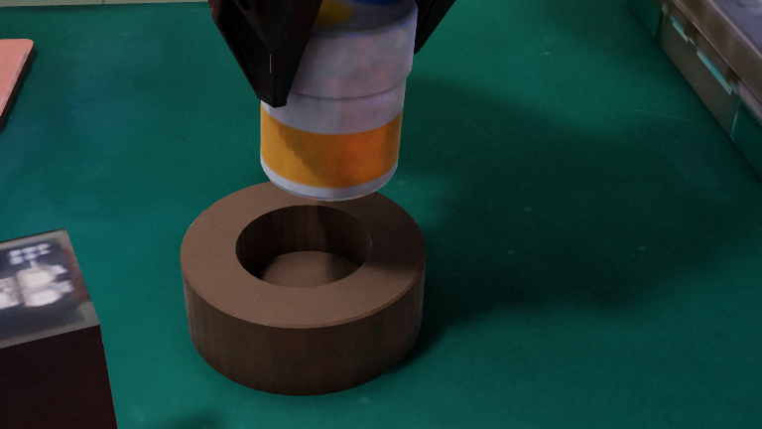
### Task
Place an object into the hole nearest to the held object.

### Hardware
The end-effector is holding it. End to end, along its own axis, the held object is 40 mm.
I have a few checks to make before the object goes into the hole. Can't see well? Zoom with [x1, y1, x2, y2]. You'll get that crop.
[170, 0, 590, 420]
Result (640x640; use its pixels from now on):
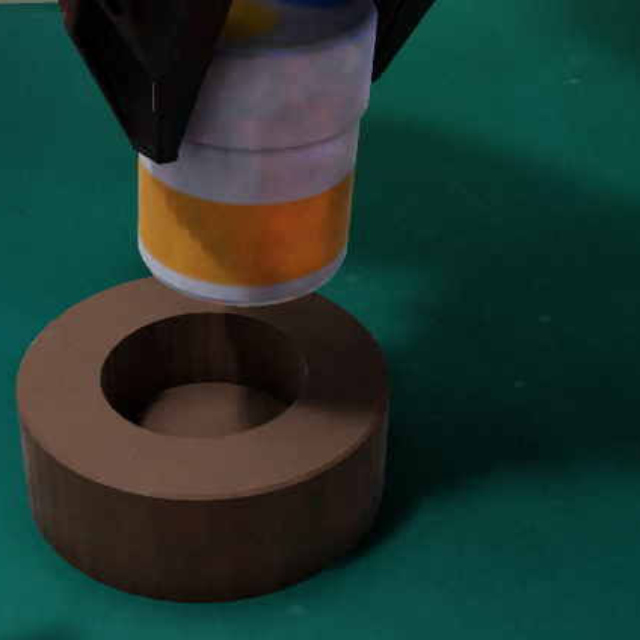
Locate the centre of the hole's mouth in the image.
[204, 371]
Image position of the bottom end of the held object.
[243, 248]
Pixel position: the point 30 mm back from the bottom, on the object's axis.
[250, 65]
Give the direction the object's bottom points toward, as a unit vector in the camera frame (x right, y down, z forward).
[-0.07, 0.81, 0.59]
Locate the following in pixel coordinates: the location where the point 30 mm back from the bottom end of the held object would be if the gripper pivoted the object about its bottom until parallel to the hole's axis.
[242, 63]
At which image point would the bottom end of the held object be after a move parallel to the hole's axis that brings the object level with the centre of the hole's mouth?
[243, 365]
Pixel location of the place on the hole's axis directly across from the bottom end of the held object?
[202, 253]
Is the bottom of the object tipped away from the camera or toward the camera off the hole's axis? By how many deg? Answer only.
Away, 1°
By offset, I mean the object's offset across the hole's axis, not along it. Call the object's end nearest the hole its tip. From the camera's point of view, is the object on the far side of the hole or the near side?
The far side
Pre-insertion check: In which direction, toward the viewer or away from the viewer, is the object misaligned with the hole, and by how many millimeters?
Away from the viewer, 1.4 mm
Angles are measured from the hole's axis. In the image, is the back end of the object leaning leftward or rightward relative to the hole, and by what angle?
Rightward, 2°
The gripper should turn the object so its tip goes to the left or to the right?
So the tip goes to the right.
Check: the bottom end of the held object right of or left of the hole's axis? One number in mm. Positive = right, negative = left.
+6.1
